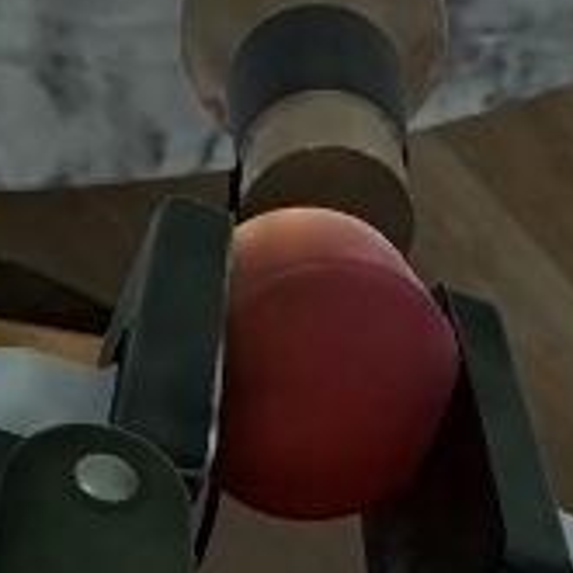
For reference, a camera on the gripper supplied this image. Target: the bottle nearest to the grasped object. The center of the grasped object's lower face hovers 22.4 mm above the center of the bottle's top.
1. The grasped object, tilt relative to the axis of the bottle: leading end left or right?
Left
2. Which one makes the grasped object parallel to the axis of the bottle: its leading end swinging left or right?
Right
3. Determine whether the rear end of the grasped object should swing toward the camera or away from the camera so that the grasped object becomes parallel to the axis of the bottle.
Away
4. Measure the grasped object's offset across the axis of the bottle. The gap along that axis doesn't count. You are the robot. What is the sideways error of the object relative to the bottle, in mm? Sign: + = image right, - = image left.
-4 mm
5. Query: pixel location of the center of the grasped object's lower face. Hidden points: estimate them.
(297,324)
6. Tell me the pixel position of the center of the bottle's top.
(326,227)
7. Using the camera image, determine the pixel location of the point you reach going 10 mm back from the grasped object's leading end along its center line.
(311,361)
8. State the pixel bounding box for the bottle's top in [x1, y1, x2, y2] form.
[238, 144, 414, 304]
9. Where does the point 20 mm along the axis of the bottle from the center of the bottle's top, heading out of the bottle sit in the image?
(333,312)
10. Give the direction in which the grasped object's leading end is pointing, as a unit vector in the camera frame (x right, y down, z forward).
[-0.12, -0.26, 0.96]
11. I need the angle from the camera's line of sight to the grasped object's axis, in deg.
22 degrees
